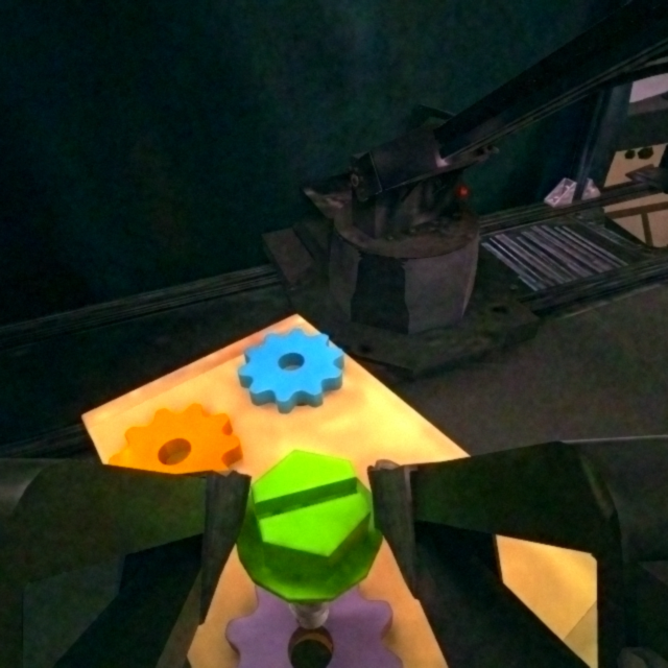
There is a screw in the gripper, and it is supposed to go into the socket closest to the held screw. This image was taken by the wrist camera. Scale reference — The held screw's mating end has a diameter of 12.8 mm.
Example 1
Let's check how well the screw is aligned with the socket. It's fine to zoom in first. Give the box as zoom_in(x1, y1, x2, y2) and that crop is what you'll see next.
zoom_in(240, 508, 400, 668)
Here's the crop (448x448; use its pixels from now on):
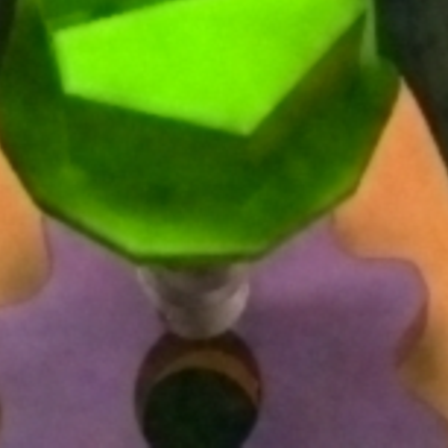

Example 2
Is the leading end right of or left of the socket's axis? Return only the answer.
Right

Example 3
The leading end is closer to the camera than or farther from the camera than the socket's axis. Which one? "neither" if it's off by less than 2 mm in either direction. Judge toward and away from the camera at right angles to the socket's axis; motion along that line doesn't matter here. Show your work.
Leading end at (198, 283), socket at (197, 391)
Gap along the axis ≈ 5.7 mm
Pushed straight in, it lands at (202, 304)
Its miss has a component of 81.7 px farther from the camera
Scale that way ≈ 10.25 px/mm
Offset = 81.7 / 10.25 = 8.0 mm
Final answer: Farther

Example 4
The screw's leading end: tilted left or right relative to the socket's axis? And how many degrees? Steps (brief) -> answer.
Leading end at (198, 283)
50 mm back along its center line: (202, 35)
If it were straight, that would be at (148, 40)
The difference has a component of 53.3 px right
At about 12.16 px/mm, that's 53.3 / 12.16 = 4.4 mm
Its top leans asin(4.4 / 50) = 5° that way, so its leading end points left
Final answer: 5° left
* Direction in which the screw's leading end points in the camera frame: [-0.04, 0.78, 0.63]
